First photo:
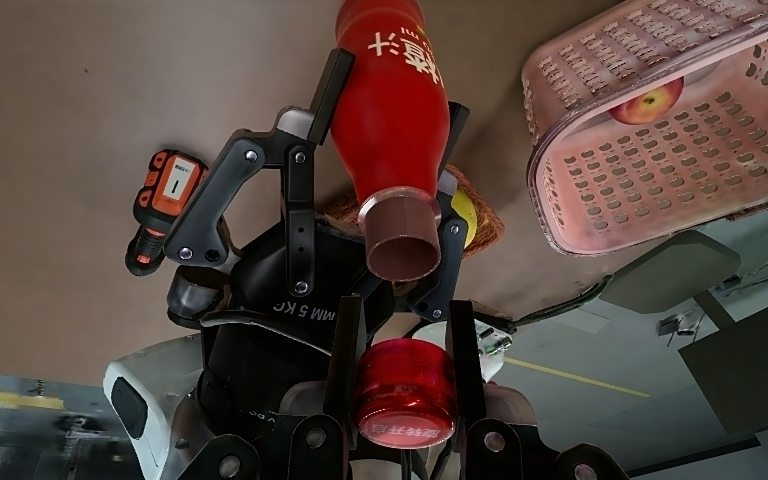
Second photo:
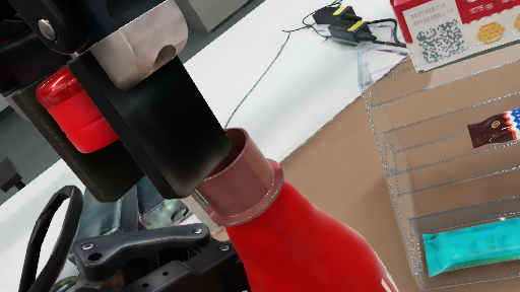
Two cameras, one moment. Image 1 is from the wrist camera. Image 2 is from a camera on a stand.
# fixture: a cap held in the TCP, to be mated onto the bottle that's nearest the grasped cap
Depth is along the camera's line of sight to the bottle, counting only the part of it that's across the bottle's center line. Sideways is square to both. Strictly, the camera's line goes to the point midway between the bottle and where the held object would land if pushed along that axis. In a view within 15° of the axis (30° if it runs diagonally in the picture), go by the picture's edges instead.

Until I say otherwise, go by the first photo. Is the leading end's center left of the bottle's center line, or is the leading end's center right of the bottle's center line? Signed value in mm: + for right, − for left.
-2.6
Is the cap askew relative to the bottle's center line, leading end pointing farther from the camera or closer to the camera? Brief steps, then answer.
Leading end at (405, 365)
10 mm back along its center line: (405, 397)
If it were straight, that would be at (408, 399)
The difference has a component of 1.8 px closer to the camera
At about 1.27 px/mm, that's 1.8 / 1.27 = 1.4 mm
Its back end leans asin(1.4 / 10) = 8° that way, so its leading end points farther from the camera
Final answer: farther
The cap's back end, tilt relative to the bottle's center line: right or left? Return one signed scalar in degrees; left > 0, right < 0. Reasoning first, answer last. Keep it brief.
Leading end at (405, 365)
10 mm back along its center line: (405, 397)
If it were straight, that would be at (408, 399)
The difference has a component of 2.8 px left
At about 3.58 px/mm, that's 2.8 / 3.58 = 0.8 mm
Its back end leans asin(0.8 / 10) = 5° that way, so its leading end points right
Final answer: 5
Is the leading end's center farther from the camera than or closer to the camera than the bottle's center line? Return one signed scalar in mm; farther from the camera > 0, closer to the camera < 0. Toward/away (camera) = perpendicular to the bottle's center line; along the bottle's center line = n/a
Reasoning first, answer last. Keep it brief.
The first photo: leading end at (405, 365), bottle at (403, 260)
The second photo: leading end at (126, 120), bottle at (215, 152)
Let g be the gap along the axis, d the offset away from the first photo's camera, and s the offset to the right in the first photo
s ≈ -2.6 mm
In the first photo it looks 31.0 mm out along the axis: 0.79 g + 0.61 d + 0.01 s = 31.0
In the second photo it looks 20.9 mm out along the axis: 0.88 g - 0.3 d - 0.38 s = 20.9
Solving: g = 27.7 mm, d = 15.0 mm
Final answer: 15.0
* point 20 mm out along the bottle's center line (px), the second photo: (178, 104)
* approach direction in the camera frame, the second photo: [0.49, 0.70, 0.52]
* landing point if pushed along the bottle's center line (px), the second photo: (187, 189)
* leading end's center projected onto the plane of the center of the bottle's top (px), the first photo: (398, 287)
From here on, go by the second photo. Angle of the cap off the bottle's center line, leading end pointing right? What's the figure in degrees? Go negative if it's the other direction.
-4
